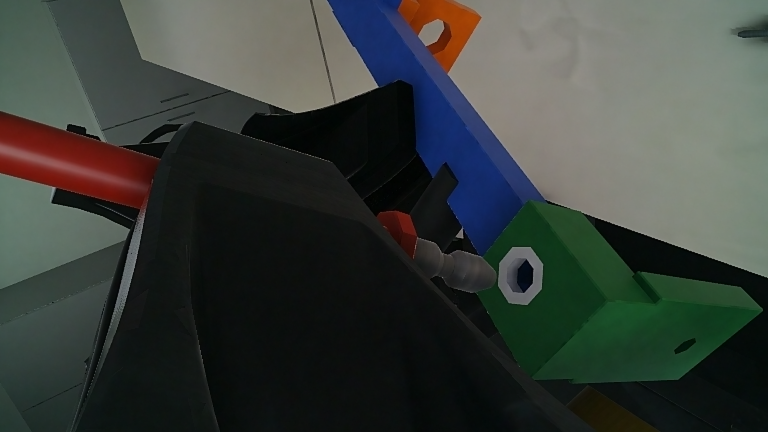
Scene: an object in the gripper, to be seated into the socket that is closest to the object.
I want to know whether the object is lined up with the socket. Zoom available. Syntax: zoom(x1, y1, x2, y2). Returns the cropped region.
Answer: zoom(330, 122, 640, 432)
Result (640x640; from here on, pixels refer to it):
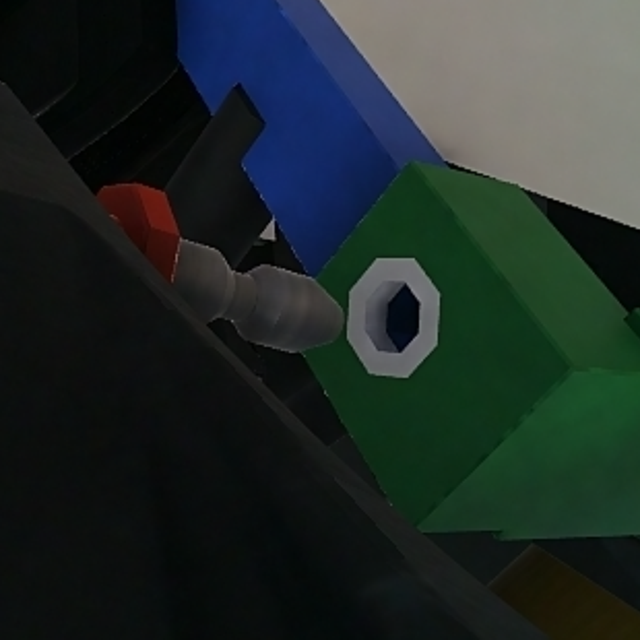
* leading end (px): (332, 323)
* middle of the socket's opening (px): (392, 316)
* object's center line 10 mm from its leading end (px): (231, 295)
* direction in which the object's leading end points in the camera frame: [0.85, 0.26, 0.46]
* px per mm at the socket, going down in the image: 10.7
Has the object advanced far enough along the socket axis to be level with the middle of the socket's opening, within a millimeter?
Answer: no
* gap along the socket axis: 17 mm
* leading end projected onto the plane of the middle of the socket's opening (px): (472, 339)
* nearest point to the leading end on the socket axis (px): (255, 299)
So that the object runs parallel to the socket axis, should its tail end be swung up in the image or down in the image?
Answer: down
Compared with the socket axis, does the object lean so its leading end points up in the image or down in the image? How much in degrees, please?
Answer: 7 degrees down
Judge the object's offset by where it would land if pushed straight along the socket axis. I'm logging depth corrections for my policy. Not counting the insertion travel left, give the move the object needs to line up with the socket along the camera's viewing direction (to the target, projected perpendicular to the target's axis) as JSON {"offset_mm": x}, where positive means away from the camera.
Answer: {"offset_mm": 9}
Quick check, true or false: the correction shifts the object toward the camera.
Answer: False
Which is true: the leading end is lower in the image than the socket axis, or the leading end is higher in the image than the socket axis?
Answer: lower
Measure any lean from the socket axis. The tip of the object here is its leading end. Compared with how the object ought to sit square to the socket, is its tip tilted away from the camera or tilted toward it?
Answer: Toward it
